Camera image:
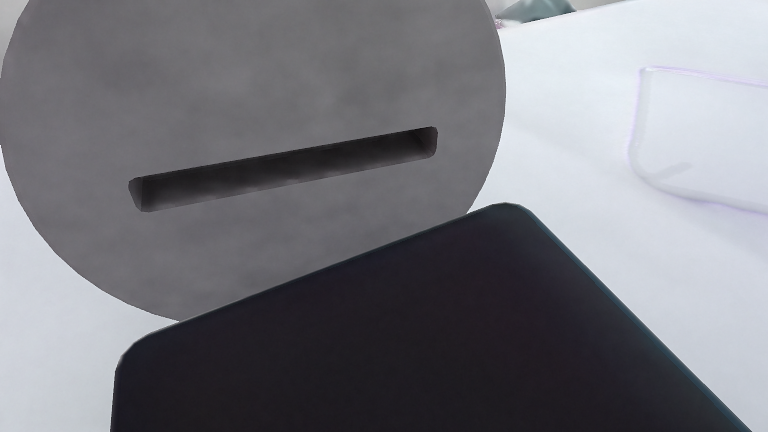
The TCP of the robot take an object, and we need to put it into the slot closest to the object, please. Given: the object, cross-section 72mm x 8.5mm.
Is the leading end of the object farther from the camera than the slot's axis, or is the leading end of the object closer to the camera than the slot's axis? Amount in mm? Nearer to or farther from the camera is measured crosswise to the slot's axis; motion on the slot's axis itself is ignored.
closer, 1.5 mm

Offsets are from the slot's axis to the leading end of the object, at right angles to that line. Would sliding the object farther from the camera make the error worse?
No

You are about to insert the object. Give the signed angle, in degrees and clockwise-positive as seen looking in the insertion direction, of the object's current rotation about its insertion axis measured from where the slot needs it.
-9°

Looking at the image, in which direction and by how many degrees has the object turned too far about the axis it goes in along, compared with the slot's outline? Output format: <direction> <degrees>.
counterclockwise 9

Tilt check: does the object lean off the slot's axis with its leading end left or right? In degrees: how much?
0 degrees

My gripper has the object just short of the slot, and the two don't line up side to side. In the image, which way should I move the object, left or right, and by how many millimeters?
Right, 1.4 mm

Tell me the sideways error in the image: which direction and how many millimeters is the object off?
Left, 1.4 mm

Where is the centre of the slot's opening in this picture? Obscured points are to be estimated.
[298, 166]

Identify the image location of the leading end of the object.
[335, 275]

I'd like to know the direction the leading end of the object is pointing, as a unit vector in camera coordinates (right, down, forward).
[-0.35, -0.59, 0.73]

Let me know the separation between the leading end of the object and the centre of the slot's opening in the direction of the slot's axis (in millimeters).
38.6 mm

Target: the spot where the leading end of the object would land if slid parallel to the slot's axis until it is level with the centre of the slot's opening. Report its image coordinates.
[290, 163]

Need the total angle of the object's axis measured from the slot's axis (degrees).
0 degrees
